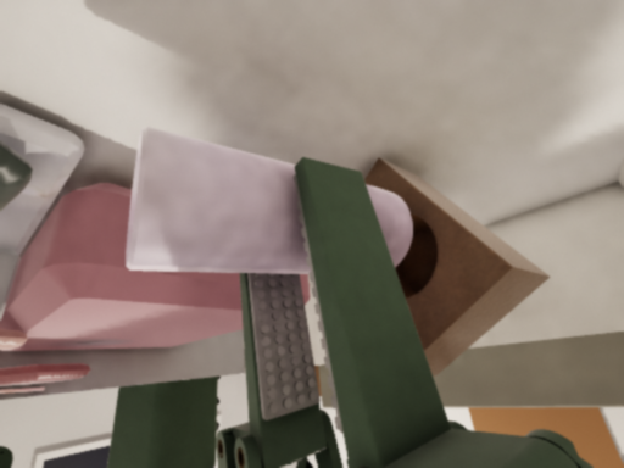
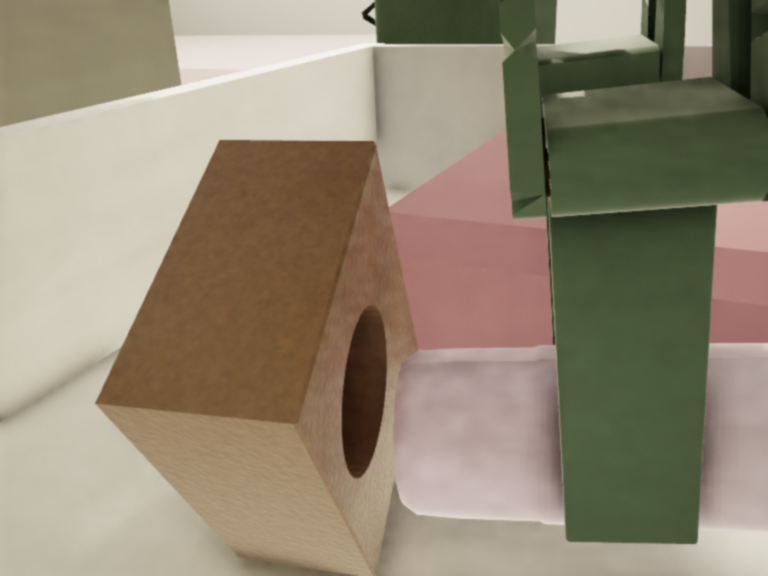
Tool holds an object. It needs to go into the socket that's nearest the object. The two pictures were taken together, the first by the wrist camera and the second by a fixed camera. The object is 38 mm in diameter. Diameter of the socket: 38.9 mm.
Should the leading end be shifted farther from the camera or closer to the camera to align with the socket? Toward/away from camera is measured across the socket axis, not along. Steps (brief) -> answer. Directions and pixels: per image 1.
Image 1: leading end at x=382, y=232, socket at x=397, y=254
Image 2: leading end at x=406, y=430, socket at x=366, y=390
Let g be the gap along the axis, d the offset away from image 1's camera, and s the offset downward in image 1
s ≈ -8.3 mm
In image 1 it looks 8.1 mm out along the axis: 0.62 g + 0.79 d + 0.04 s = 8.1
In image 2 it looks 9.8 mm out along the axis: 0.97 g + 0.24 d = 9.8
Solving: g = 9.3 mm, d = 3.4 mm
Answer: Closer
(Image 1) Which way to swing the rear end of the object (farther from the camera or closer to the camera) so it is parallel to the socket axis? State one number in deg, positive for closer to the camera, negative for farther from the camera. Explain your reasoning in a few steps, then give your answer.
If it were straight, the object would be seen about 42° from end-on
It's seen about 43° from end-on
Its rear end leans 43 - 42 = 1° farther from the camera, so its leading end points closer to the camera
Answer: 1
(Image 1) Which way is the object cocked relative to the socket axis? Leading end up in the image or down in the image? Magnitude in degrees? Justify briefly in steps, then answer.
Leading end at x=382, y=232
50 mm back along its center line: x=283, y=218
If it were straight, that would be at x=287, y=207
The difference has a component of 12.0 px down in the image
At about 2.87 px/mm, that's 12.0 / 2.87 = 4.2 mm
Its rear end leans asin(4.2 / 50) = 5° that way, so its leading end points up in the image
Answer: Up, 5°
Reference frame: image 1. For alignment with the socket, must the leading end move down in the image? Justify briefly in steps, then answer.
Leading end at x=382, y=232, socket at x=397, y=254
Gap along the axis ≈ 9.2 mm
Pushed straight in, it lands at x=395, y=236
Its miss has a component of 18.0 px up in the image
Scale that way ≈ 2.18 px/mm
Offset = 18.0 / 2.18 = 8.3 mm
Answer: Yes
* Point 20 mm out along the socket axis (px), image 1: x=367, y=248
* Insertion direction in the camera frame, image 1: [0.80, 0.17, 0.58]
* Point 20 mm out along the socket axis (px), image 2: x=454, y=398
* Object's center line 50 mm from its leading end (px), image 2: x=637, y=433
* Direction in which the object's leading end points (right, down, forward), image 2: [-0.98, 0.03, 0.20]
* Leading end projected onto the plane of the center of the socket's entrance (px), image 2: x=367, y=426
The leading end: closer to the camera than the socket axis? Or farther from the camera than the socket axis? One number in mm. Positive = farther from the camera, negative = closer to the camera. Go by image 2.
3.7
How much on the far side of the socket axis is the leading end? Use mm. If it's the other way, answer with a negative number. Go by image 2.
3.7
